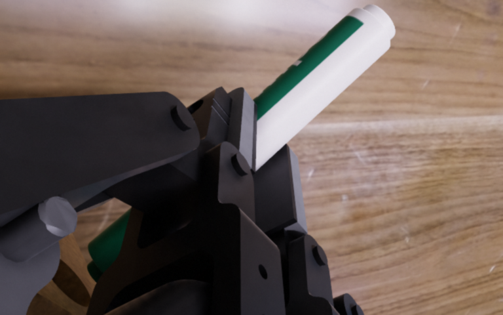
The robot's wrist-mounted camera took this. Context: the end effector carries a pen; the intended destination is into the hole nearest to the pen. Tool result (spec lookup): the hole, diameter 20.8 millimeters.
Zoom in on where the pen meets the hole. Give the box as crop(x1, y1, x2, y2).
crop(0, 165, 150, 315)
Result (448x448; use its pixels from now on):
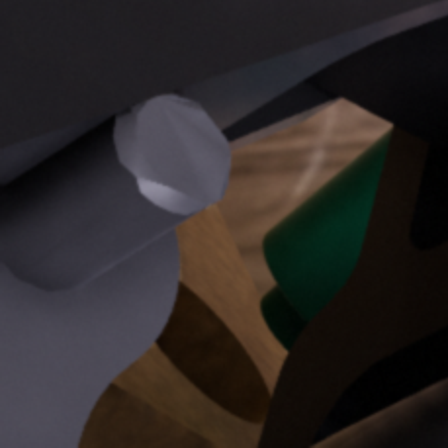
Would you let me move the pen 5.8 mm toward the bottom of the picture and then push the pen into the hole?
No. That move goes the wrong way. Swing the pen's back end 5° away from the viewer, pivoting on its leading end. Shift the pen 5.8 mm toward the top of the picture. Then push it straight in.
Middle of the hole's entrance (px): [198, 339]
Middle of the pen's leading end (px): [294, 335]
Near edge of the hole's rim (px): [170, 360]
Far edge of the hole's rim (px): [223, 321]
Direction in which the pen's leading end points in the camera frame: [-0.74, 0.67, -0.07]
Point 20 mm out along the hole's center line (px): [361, 201]
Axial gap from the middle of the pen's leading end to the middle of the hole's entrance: 6.7 mm
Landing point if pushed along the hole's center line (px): [239, 383]
